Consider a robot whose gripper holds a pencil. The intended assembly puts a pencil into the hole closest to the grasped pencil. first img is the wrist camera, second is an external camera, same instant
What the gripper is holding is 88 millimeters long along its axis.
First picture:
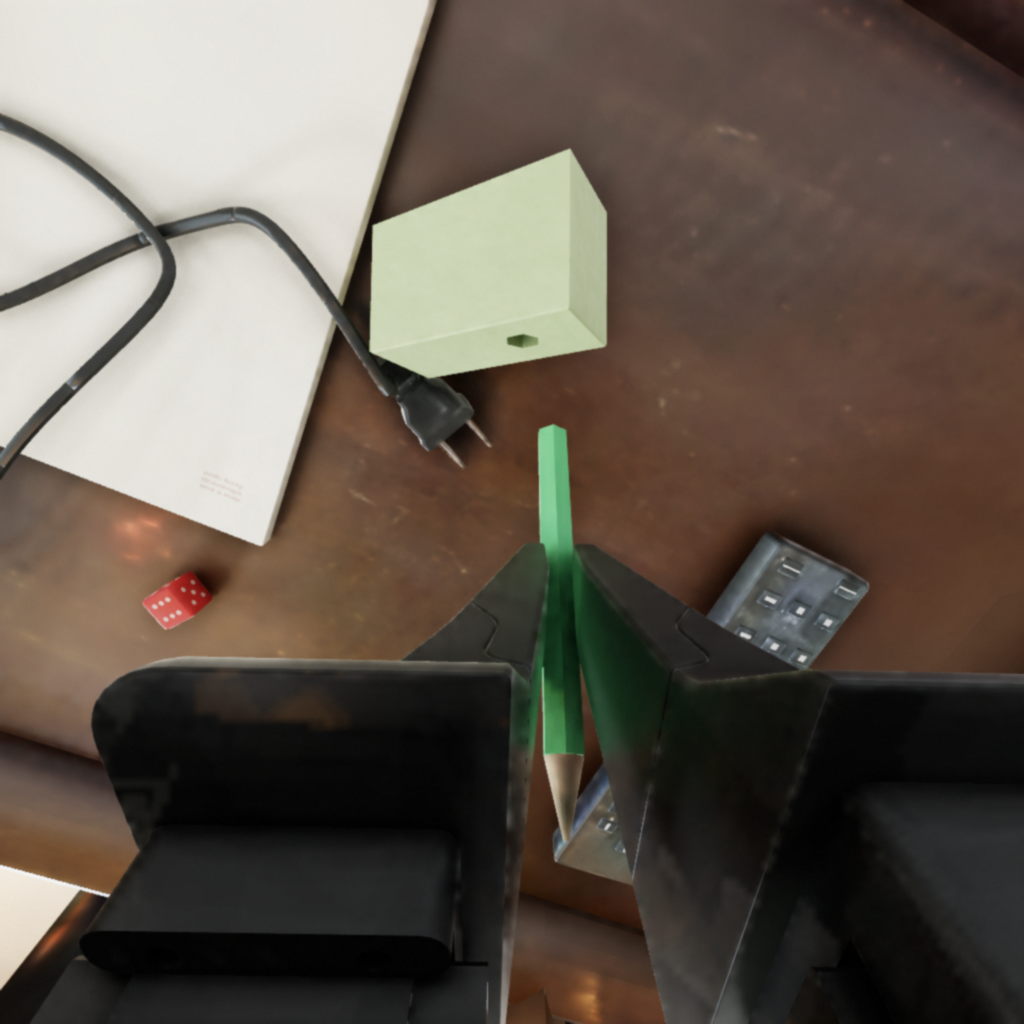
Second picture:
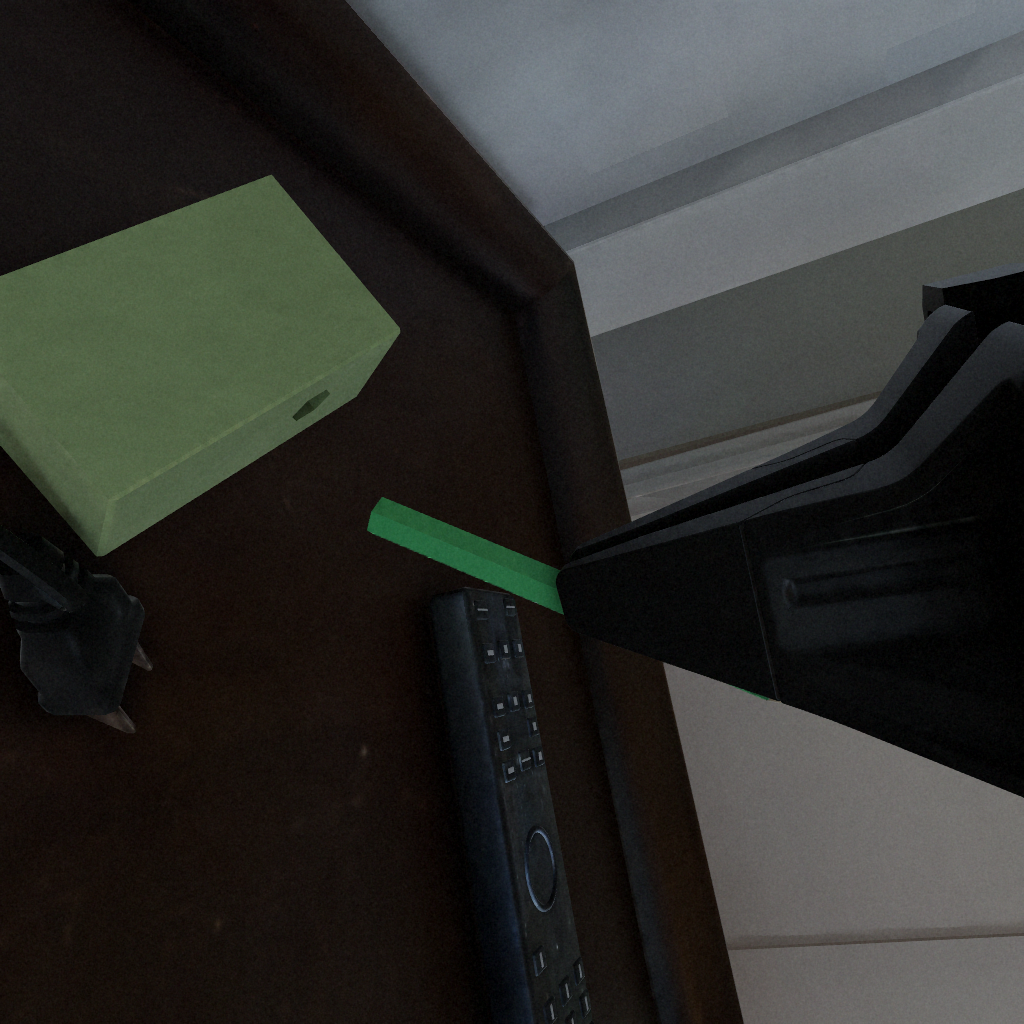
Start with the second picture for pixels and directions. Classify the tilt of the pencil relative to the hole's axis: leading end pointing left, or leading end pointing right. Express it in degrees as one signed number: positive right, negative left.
-26
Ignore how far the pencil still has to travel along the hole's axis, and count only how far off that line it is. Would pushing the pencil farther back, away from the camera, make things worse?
Yes
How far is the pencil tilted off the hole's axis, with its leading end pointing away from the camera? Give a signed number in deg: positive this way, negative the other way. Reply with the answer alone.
17
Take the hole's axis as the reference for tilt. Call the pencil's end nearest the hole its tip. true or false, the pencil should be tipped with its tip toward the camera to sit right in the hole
true
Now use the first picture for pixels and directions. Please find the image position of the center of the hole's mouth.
[522, 341]
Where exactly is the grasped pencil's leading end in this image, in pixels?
[552, 434]
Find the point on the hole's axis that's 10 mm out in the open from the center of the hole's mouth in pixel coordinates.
[522, 382]
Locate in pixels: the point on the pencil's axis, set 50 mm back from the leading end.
[558, 618]
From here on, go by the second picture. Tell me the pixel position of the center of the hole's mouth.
[311, 405]
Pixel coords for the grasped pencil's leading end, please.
[376, 515]
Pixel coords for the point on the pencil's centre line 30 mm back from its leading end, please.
[525, 577]
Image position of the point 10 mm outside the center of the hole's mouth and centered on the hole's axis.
[349, 450]
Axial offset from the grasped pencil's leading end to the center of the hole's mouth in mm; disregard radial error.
20.8 mm
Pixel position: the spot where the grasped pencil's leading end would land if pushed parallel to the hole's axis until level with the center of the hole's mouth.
[303, 428]
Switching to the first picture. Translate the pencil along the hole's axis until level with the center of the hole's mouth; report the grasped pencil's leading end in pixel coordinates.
[552, 355]
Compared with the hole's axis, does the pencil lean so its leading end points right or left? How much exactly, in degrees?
Left, 1°
